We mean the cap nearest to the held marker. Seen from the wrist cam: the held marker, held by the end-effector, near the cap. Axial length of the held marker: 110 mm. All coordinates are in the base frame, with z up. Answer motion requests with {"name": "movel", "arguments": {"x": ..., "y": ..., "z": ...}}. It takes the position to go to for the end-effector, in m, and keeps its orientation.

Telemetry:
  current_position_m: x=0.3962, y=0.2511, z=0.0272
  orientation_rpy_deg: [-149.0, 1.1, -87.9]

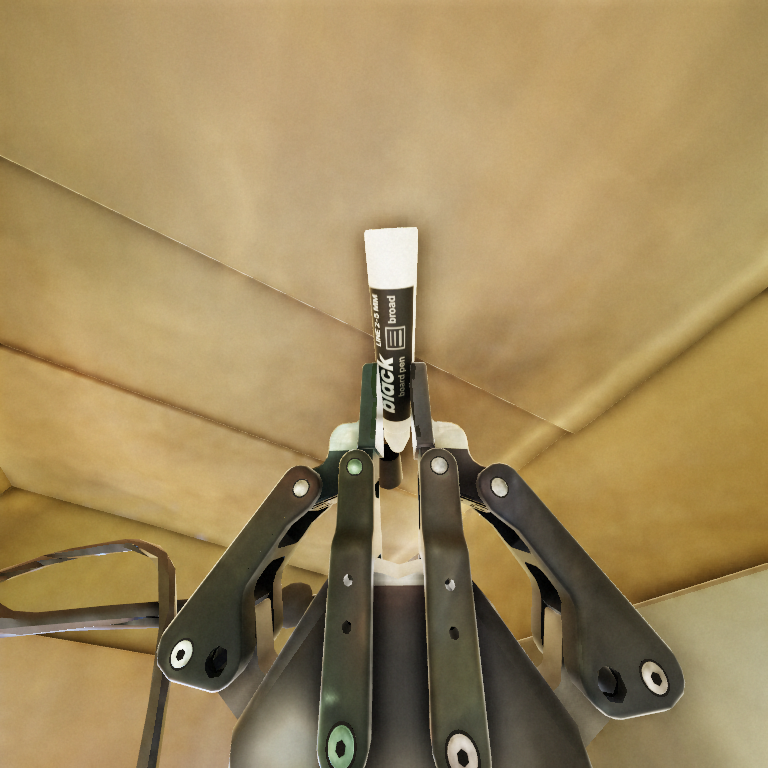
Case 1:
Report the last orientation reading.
[-149.0, 1.1, -87.9]

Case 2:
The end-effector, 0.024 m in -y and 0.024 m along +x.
{"name": "movel", "arguments": {"x": 0.4202, "y": 0.2271, "z": 0.0272}}
